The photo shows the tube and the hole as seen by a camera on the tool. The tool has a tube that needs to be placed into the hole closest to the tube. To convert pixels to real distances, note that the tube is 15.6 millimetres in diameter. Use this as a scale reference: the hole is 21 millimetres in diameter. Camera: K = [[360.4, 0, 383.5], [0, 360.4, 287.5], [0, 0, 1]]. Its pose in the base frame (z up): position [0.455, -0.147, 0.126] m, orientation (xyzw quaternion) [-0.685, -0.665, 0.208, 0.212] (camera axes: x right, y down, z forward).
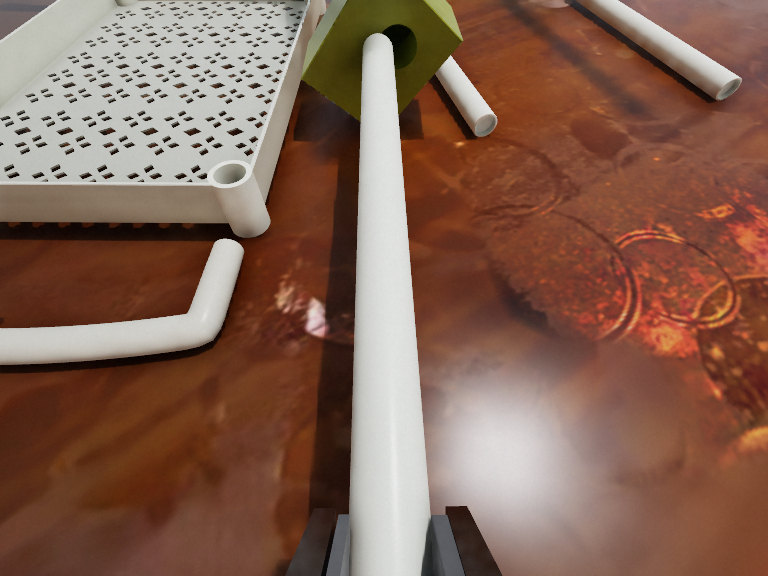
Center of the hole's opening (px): (397, 47)
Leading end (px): (377, 50)
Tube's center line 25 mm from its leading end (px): (378, 73)
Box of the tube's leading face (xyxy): [362, 33, 392, 66]
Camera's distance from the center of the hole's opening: 22.7 cm
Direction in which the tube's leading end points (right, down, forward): [-0.02, -0.82, 0.58]
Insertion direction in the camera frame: [-0.03, -0.82, 0.57]
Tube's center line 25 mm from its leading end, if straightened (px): (378, 73)
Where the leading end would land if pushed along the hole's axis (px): (377, 48)
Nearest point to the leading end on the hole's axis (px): (397, 49)
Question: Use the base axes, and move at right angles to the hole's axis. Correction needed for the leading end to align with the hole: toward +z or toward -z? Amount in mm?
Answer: +z, 0.2 mm
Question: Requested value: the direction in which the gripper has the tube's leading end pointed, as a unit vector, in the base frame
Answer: [-1.00, 0.01, -0.01]
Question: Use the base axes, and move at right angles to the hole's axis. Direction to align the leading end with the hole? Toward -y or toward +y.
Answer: +y
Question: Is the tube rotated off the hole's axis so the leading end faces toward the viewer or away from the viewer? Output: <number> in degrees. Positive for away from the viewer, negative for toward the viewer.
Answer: 1
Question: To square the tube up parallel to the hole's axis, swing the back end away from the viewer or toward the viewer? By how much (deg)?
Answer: Away, 1°
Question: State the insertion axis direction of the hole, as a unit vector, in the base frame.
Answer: [-1.00, 0.00, 0.00]
